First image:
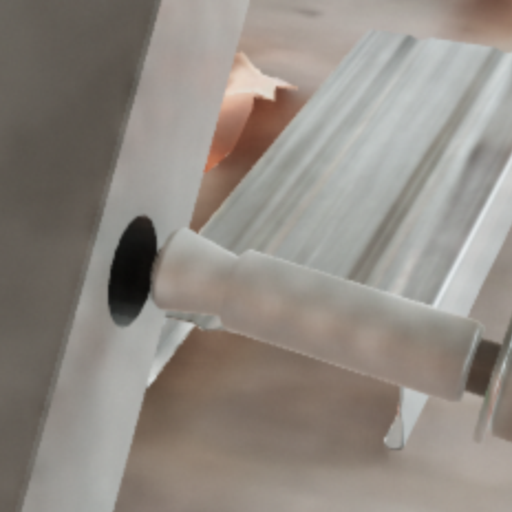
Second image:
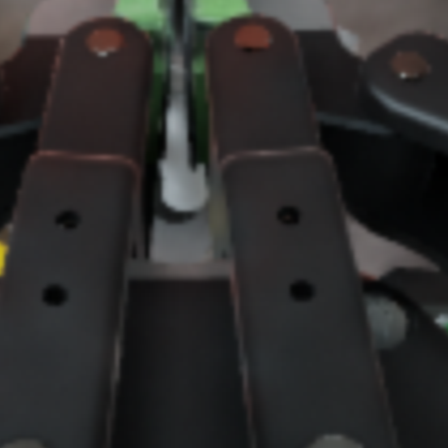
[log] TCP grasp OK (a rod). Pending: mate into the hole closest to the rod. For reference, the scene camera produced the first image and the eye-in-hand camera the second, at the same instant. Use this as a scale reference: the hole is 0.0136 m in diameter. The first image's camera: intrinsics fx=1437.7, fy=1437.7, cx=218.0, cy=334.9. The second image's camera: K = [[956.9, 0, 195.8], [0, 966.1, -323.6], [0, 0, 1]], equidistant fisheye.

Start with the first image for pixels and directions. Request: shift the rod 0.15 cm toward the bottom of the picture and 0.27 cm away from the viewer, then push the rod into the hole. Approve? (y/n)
No. Swing the rod's rear end 6° toward the top of the picture and 6° toward the viewer, pivoting on its leading end. Then make that move, and slide it straight in.
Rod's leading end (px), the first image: (157,263)
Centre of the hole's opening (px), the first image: (133,271)
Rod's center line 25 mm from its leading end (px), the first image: (362,329)
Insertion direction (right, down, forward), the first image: [-0.92, -0.21, 0.32]
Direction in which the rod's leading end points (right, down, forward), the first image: [-0.93, -0.30, 0.21]
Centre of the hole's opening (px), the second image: (175,196)
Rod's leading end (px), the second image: (185,198)
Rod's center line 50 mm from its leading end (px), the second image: (182,34)
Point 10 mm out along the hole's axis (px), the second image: (177,174)
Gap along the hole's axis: 0.39 cm
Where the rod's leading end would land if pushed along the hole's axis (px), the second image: (184,206)
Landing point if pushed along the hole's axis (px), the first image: (127,257)
